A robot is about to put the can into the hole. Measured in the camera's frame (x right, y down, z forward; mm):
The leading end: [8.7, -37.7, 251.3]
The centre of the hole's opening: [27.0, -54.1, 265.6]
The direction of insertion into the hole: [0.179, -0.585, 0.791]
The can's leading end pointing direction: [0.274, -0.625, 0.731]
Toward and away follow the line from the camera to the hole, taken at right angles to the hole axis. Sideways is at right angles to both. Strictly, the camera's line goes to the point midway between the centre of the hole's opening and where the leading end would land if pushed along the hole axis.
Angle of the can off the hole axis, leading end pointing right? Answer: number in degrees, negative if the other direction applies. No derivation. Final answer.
5
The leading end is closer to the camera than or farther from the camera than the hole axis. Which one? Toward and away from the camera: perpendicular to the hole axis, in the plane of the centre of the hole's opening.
Farther
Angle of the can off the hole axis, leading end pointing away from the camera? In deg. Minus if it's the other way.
-5
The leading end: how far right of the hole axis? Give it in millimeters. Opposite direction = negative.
-12.9
